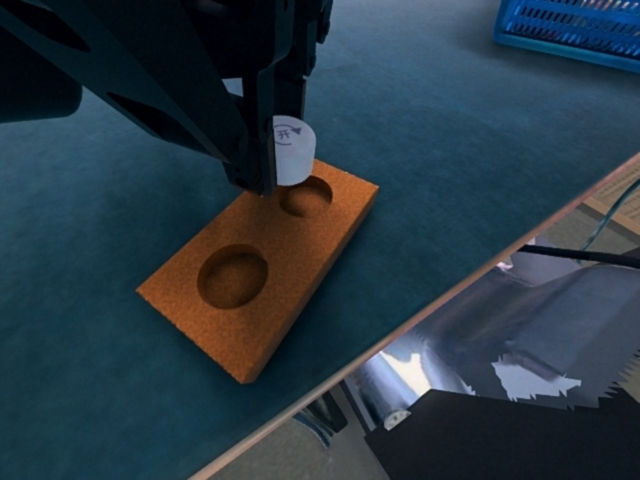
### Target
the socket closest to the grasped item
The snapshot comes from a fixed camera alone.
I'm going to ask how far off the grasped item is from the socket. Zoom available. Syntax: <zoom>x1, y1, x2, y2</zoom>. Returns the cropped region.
<zoom>230, 100, 370, 240</zoom>
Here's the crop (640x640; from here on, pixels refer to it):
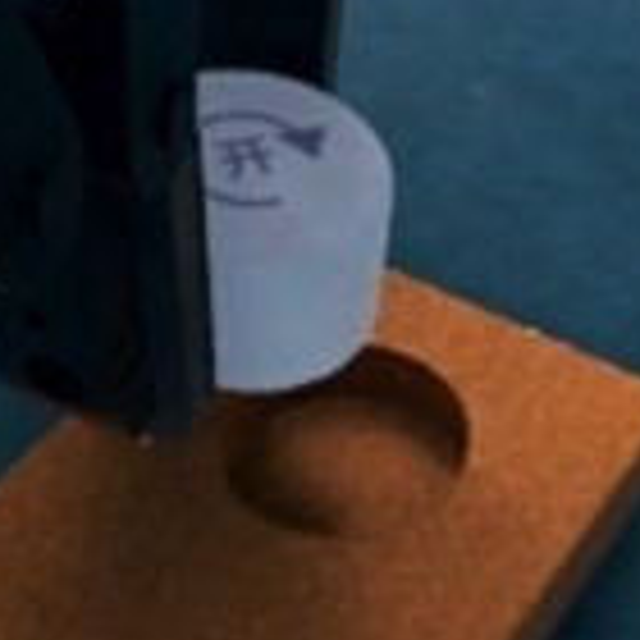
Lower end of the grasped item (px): (248, 292)
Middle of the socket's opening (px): (341, 433)
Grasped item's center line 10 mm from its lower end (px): (248, 224)
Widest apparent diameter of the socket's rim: 256 px
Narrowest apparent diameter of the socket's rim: 192 px
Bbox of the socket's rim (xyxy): [213, 343, 469, 536]
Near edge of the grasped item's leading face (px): (258, 393)
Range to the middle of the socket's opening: 14.5 cm
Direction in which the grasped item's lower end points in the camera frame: [-0.14, 0.46, 0.88]
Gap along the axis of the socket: 24.0 mm
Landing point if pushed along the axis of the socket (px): (272, 428)
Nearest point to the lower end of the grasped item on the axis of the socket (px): (329, 297)
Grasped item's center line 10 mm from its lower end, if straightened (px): (236, 220)
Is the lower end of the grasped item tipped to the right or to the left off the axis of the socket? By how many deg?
Left, 7°
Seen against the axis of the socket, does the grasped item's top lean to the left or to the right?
Right
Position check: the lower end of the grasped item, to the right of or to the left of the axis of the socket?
Left
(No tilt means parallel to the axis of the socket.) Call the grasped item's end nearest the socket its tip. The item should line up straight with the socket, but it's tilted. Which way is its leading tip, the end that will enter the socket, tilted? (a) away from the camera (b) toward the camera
a
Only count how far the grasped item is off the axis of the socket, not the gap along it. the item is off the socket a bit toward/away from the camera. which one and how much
away, 2.4 mm
